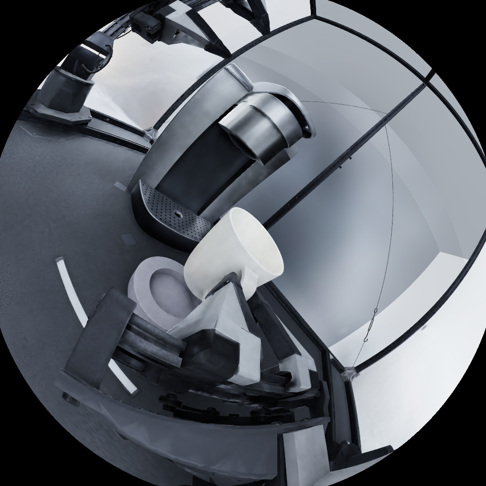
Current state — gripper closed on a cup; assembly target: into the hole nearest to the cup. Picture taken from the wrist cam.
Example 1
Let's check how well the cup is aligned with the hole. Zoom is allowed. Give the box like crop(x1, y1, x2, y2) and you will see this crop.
crop(90, 160, 270, 340)
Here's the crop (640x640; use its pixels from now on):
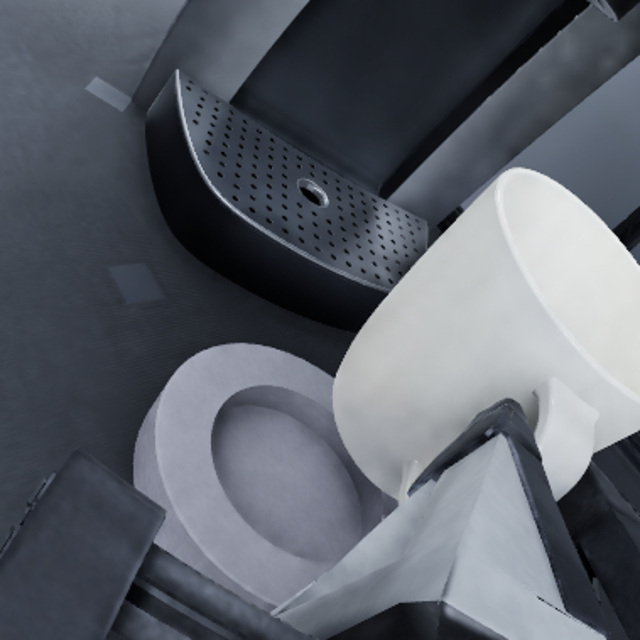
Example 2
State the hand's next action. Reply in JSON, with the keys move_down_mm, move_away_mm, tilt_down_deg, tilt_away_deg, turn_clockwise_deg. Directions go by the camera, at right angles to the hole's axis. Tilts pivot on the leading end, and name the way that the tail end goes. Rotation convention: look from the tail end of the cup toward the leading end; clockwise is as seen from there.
{"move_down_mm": -13.2, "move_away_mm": -16.7, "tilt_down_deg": -4, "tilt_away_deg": 7, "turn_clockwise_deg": 0}
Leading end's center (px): (404, 427)
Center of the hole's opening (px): (301, 469)
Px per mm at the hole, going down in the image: 2.9
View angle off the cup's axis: 48.8 deg
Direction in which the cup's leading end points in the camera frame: [-0.73, 0.56, 0.41]
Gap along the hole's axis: 0.0331 m
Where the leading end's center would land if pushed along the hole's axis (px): (349, 475)
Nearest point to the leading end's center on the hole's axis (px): (355, 417)
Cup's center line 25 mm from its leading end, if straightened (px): (452, 385)
